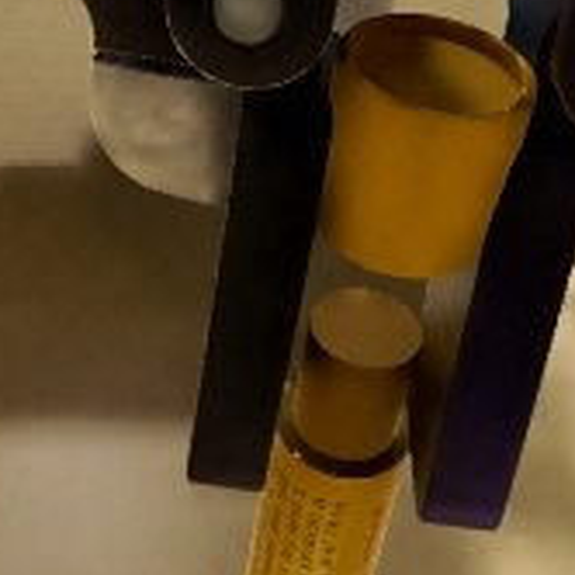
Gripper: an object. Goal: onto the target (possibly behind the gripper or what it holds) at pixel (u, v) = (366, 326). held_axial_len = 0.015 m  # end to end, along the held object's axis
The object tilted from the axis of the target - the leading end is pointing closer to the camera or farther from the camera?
Farther
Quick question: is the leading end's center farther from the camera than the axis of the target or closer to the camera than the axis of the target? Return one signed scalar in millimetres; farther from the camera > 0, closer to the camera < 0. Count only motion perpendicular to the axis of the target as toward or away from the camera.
-8
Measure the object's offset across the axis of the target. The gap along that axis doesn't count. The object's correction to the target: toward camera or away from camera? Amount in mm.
Away from camera, 8 mm.
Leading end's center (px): (398, 215)
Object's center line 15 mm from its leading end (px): (438, 64)
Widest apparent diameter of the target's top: 114 px
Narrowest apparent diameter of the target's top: 77 px
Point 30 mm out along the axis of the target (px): (428, 63)
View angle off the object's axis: 51 degrees
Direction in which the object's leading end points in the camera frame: [-0.18, 0.83, 0.52]
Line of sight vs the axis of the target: 49 degrees
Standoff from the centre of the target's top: 20 mm
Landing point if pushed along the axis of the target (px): (357, 387)
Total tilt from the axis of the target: 5 degrees
